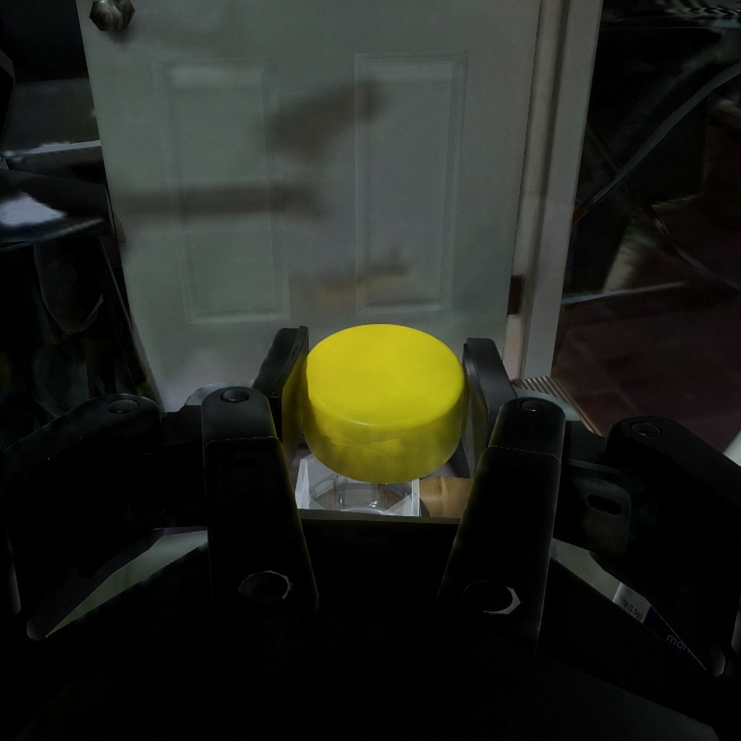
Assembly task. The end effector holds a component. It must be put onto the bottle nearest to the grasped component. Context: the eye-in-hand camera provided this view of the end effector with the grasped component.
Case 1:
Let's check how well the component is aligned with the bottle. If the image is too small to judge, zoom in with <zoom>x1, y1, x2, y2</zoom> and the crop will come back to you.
<zoom>230, 320, 490, 580</zoom>
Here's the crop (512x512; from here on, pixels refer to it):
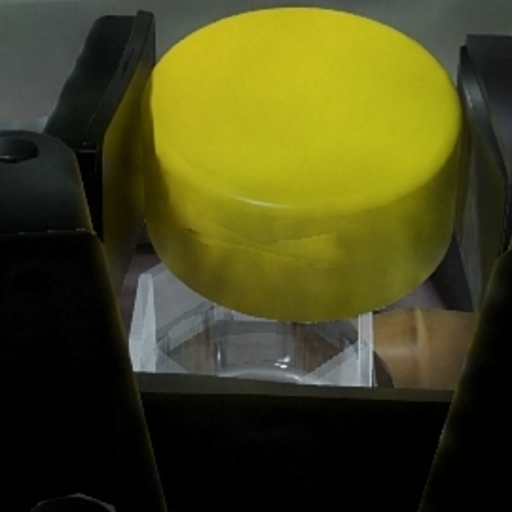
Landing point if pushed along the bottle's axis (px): (298, 288)
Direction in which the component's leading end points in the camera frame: [-0.01, 0.78, 0.63]
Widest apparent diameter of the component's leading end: 308 px
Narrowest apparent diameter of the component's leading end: 211 px
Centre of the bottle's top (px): (252, 307)
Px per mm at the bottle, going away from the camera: 5.8
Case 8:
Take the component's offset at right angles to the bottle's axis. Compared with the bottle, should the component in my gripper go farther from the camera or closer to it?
It should go closer to the camera.
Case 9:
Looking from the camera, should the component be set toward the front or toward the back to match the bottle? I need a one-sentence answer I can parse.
It should be set toward the front.
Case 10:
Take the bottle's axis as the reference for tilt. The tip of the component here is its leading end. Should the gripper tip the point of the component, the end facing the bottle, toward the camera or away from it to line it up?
Toward the camera
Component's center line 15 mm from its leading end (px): (301, 106)
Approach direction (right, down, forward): [0.00, 0.84, 0.55]
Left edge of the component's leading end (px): (144, 209)
